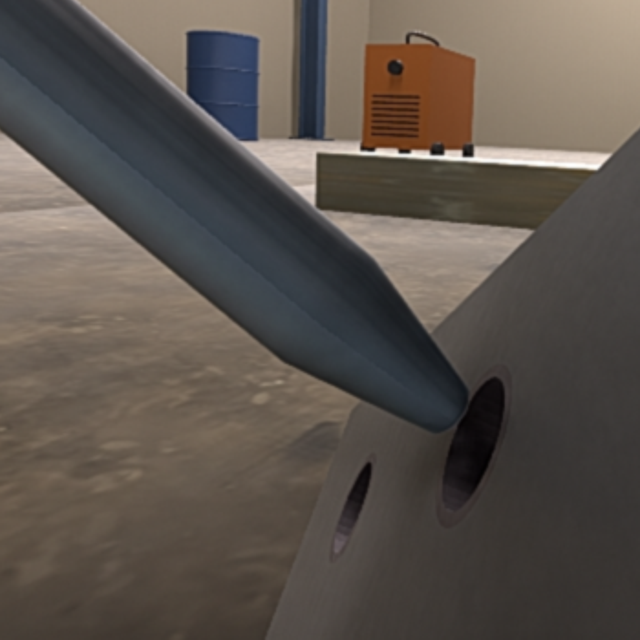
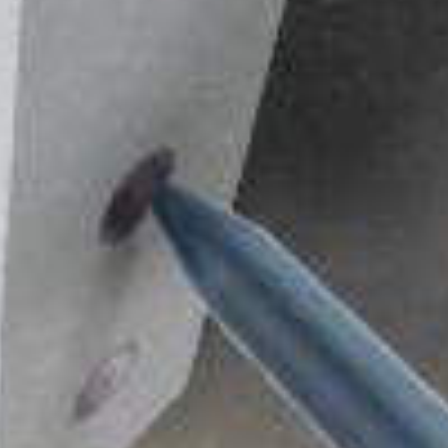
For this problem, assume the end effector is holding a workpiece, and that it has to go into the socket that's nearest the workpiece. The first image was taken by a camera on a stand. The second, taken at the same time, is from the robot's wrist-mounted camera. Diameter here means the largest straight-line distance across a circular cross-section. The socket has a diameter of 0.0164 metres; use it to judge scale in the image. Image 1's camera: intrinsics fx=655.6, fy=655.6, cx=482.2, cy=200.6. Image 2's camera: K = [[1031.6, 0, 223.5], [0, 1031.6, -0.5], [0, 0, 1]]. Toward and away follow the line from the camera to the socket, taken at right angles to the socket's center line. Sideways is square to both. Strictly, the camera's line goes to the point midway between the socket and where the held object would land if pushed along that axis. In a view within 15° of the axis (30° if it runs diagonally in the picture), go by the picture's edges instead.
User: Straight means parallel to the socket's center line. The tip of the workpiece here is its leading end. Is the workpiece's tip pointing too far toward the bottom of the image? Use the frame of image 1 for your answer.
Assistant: Yes
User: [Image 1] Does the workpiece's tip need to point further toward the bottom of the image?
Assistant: No
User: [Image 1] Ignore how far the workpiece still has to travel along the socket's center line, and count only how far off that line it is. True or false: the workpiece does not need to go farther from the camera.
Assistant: False
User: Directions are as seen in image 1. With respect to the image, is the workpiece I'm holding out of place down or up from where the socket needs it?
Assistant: up
